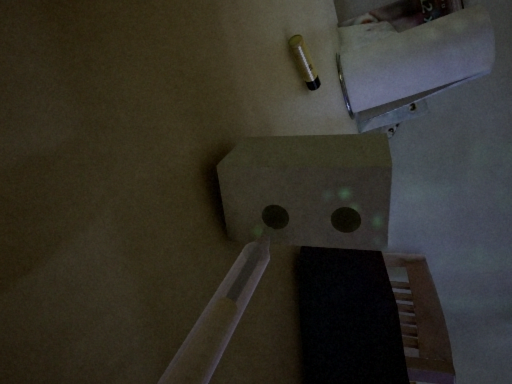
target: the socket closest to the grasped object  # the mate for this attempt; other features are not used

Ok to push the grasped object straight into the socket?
Not yet. Swing the grasped object's tail end 3 degrees right, pivoting on its leading end. Then push it straight in.
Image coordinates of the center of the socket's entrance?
(275, 217)
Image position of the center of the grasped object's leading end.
(268, 232)
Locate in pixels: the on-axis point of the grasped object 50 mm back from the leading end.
(218, 320)
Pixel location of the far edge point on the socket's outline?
(270, 227)
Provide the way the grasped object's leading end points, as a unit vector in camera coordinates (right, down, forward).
[0.31, -0.40, 0.86]
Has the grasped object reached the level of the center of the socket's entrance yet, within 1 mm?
No
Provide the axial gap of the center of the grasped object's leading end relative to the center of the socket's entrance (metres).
0.0129 m
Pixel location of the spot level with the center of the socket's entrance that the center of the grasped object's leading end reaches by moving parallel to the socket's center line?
(275, 216)
